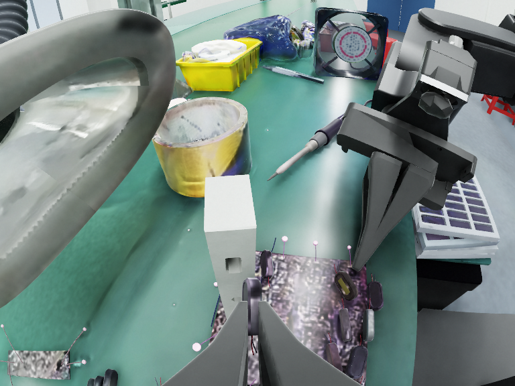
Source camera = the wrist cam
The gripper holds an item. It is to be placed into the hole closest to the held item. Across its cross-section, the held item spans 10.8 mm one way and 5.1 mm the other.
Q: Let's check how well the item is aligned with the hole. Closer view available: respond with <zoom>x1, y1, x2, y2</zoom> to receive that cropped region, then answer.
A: <zoom>160, 210, 330, 380</zoom>
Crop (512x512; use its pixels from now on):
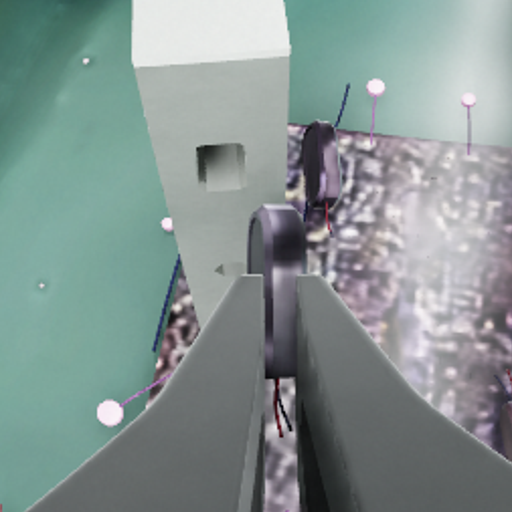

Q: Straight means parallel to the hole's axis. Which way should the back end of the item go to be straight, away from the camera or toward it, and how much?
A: Toward the camera, 24 degrees.

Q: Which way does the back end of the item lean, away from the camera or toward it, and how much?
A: Away from the camera, 24 degrees.

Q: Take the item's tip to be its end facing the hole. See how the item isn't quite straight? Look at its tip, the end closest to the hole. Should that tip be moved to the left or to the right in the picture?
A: Left

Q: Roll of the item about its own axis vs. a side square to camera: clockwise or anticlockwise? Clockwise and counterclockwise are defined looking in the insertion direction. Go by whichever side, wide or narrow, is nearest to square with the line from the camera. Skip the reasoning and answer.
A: clockwise

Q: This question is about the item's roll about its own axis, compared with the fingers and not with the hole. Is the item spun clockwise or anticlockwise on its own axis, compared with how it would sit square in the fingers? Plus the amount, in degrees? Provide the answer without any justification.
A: 14 degrees clockwise

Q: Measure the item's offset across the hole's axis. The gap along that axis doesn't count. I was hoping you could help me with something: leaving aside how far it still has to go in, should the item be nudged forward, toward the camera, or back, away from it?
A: forward

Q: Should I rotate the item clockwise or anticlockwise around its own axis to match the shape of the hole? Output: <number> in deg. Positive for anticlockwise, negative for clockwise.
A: 13
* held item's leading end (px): [275, 205]
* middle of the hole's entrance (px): [221, 168]
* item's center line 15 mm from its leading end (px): [276, 326]
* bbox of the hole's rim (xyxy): [191, 142, 247, 192]
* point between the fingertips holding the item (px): [279, 313]
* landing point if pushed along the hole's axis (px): [271, 170]
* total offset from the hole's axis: 6 mm
